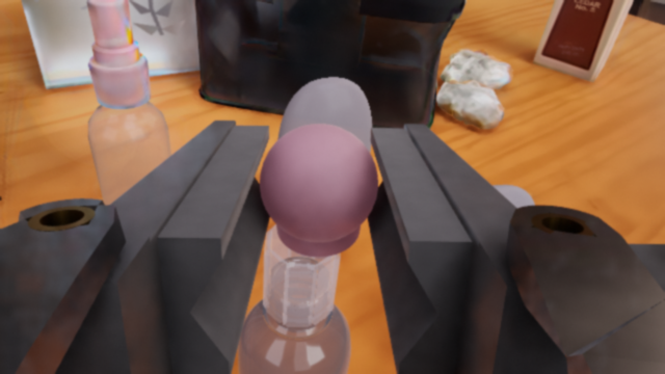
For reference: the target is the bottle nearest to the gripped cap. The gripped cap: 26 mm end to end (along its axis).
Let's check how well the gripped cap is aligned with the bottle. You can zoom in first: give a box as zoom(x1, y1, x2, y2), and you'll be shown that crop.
zoom(220, 80, 460, 320)
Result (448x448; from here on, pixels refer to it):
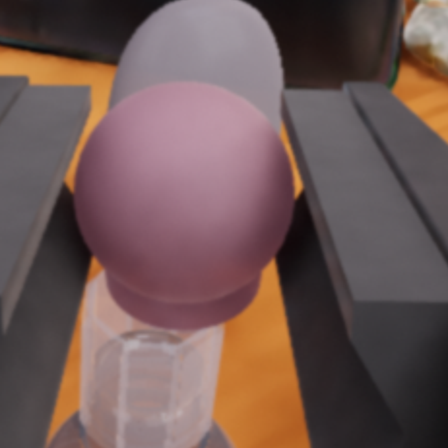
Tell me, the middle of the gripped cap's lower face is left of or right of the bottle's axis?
Right
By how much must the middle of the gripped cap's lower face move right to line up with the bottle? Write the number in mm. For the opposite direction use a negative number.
-3.3
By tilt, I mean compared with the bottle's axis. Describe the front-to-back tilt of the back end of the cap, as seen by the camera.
Leaning toward the camera
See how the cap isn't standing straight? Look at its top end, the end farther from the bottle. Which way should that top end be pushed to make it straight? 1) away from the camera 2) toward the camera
1
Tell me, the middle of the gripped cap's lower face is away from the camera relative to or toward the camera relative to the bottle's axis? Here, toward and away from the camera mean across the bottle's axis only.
Away
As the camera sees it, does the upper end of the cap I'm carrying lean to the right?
No
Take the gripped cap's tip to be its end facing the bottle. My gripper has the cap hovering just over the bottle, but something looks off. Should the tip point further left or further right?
Further left.
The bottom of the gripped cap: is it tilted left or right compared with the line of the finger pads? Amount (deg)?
0 deg
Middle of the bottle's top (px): (154, 300)
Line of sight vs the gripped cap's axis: 46 deg
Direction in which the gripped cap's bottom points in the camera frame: [-0.03, 0.78, 0.63]
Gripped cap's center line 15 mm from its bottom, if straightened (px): (193, 177)
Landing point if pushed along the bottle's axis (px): (181, 296)
